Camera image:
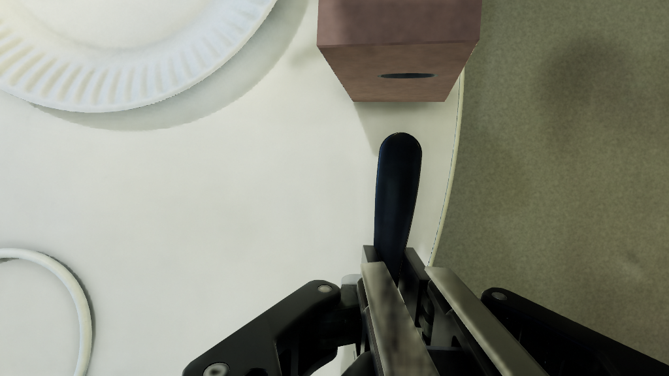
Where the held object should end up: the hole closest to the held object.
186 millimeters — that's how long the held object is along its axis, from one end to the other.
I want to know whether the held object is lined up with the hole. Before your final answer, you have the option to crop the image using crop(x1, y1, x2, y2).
crop(320, 50, 560, 290)
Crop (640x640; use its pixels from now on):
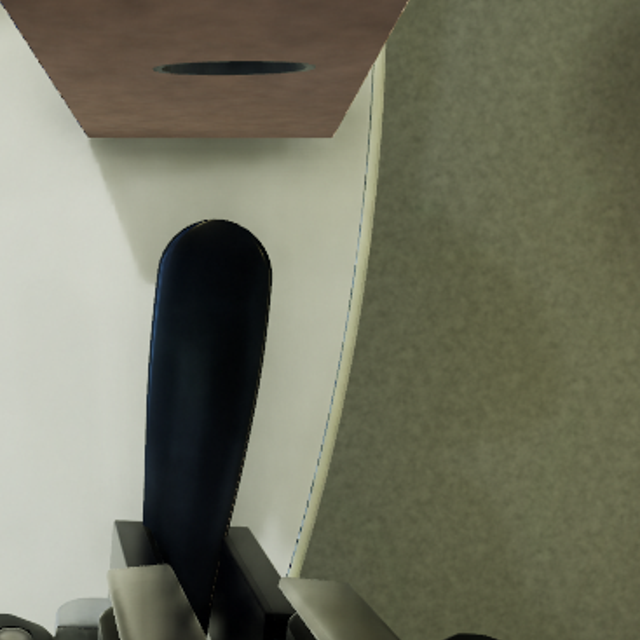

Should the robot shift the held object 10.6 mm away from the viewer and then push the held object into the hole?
No. That move goes the wrong way. Tilt the held object's tail end 2.7 degrees to the right and 9.5 degrees toward the viewer, pivoting on its leading end. Shift the held object 10.6 mm toward the viewer. Then guide it straight in.
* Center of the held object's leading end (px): (218, 219)
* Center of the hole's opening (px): (232, 68)
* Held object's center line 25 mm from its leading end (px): (204, 359)
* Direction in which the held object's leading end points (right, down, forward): [0.06, -0.98, -0.21]
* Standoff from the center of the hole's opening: 22.6 mm
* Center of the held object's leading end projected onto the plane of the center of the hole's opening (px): (226, 87)
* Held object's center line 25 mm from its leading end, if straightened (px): (210, 362)
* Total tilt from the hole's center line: 9.9 degrees
